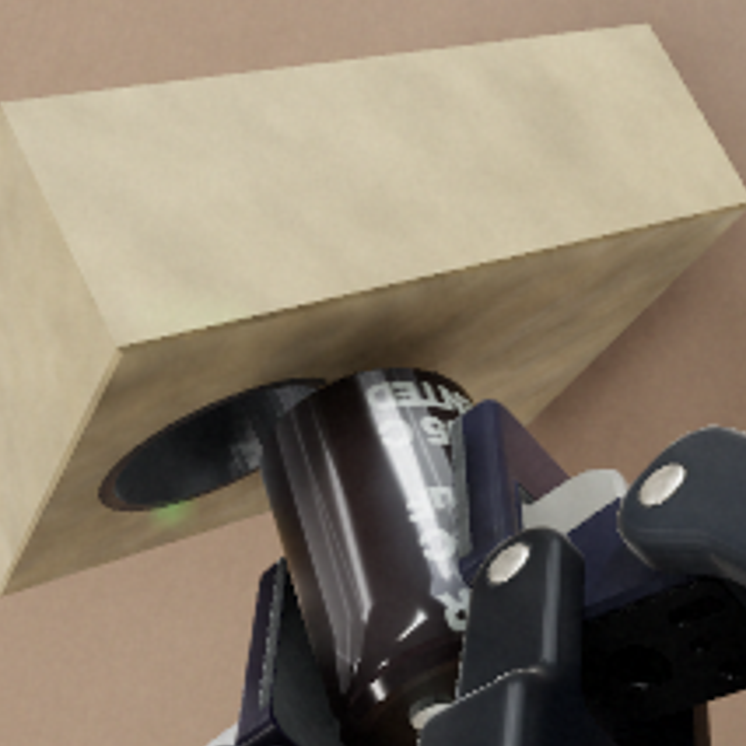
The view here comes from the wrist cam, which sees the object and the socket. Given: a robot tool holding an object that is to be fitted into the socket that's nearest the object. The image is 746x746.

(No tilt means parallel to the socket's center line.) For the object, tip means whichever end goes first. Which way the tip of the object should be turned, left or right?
It should be turned to the left.
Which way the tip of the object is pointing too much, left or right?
It points too much to the right.
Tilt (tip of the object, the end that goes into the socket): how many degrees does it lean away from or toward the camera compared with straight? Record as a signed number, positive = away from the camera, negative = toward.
23°
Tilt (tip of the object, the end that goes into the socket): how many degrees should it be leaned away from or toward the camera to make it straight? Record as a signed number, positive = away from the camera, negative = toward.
-23°
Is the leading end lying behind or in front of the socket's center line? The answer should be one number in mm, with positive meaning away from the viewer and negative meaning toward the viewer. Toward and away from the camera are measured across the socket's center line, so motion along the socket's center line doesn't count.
-0.4
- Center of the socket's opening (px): [221, 447]
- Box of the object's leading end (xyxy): [258, 362, 474, 513]
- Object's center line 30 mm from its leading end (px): [431, 621]
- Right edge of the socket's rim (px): [325, 396]
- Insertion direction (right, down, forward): [-0.45, -0.87, 0.19]
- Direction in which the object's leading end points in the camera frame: [-0.30, -0.77, 0.56]
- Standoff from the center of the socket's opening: 8.5 mm
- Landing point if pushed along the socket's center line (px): [341, 387]
